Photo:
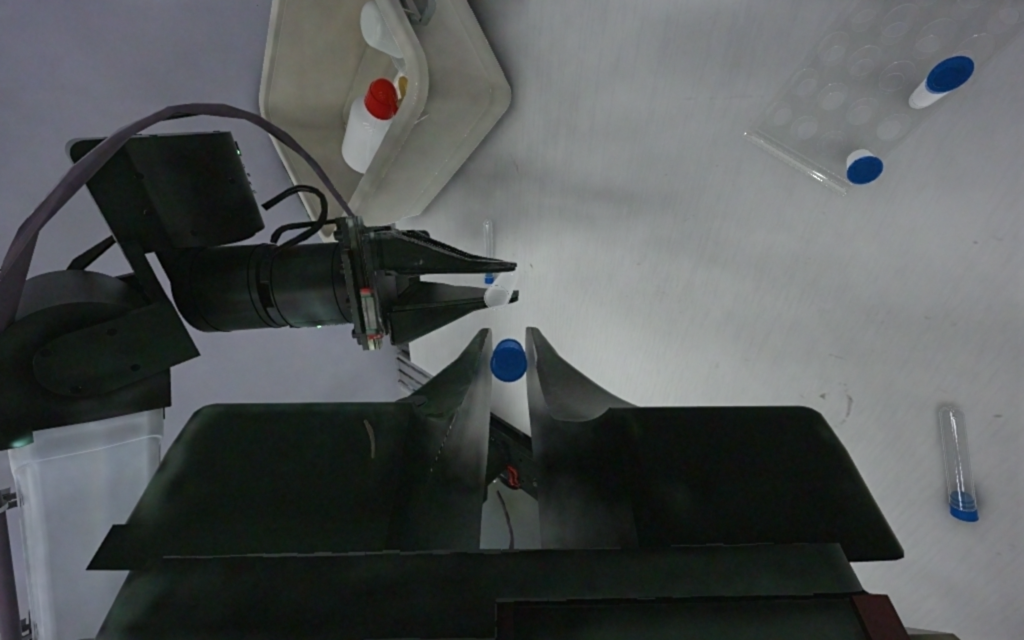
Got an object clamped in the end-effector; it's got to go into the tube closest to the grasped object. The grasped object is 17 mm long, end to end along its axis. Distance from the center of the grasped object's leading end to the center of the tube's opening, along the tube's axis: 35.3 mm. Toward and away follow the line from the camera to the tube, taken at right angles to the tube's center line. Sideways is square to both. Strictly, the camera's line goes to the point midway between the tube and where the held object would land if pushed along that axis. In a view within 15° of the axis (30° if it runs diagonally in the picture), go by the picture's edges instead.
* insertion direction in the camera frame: [0.08, -0.27, 0.96]
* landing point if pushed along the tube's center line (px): (515, 325)
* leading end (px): (509, 351)
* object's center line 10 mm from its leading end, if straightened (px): (506, 360)
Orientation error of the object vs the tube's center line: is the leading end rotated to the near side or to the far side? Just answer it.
far side
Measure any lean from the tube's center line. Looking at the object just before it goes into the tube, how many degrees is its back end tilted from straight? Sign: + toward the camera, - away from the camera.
+5°
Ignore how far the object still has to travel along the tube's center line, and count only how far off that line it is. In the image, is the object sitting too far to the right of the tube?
Yes
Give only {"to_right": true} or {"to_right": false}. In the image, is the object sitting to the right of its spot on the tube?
{"to_right": true}
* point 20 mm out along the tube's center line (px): (490, 307)
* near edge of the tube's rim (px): (501, 287)
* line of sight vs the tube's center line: 14°
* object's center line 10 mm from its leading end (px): (508, 358)
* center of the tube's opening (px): (496, 297)
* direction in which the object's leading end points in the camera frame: [0.01, -0.20, 0.98]
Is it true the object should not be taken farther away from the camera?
Yes
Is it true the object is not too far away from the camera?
No
